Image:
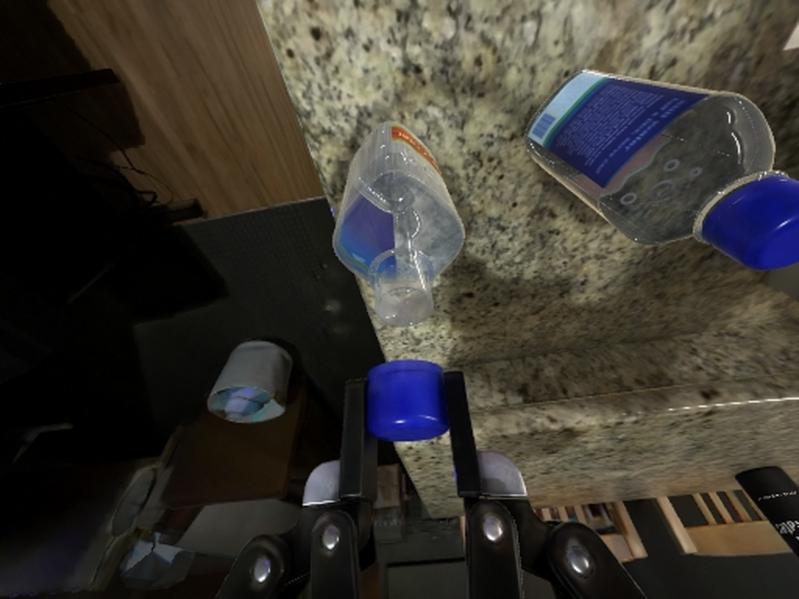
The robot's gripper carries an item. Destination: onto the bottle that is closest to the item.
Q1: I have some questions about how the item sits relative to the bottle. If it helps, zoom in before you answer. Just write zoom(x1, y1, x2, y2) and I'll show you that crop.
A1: zoom(250, 250, 500, 500)
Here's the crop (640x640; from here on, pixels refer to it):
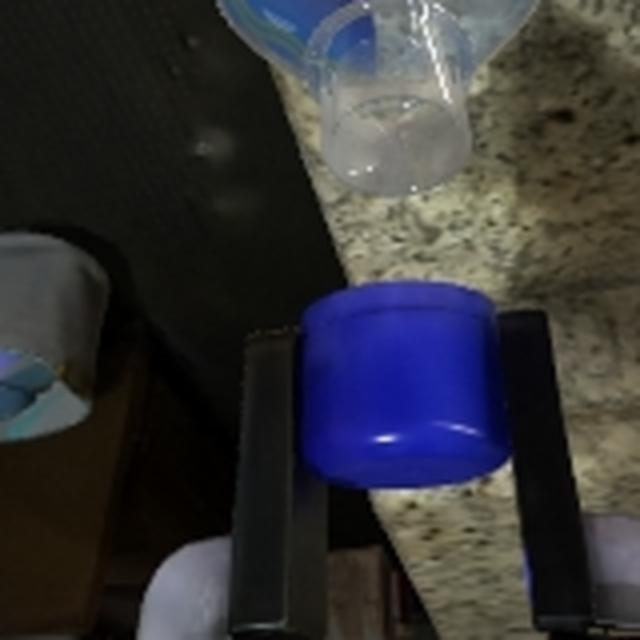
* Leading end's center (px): [399, 319]
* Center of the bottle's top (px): [396, 147]
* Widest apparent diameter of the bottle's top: 151 px
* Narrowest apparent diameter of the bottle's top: 107 px
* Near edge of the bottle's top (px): [392, 88]
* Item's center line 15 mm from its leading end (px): [405, 419]
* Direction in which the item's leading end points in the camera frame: [-0.04, -0.81, 0.58]
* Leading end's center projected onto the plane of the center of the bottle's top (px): [391, 203]
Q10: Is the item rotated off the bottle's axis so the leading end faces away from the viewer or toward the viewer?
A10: Toward
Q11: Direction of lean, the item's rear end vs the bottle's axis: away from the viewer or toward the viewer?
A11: Away
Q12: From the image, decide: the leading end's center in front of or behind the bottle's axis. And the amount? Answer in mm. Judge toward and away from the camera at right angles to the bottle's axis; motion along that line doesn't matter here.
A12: 14.0 mm behind
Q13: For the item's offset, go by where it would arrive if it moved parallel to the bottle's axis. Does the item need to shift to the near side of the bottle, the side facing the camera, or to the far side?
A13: near
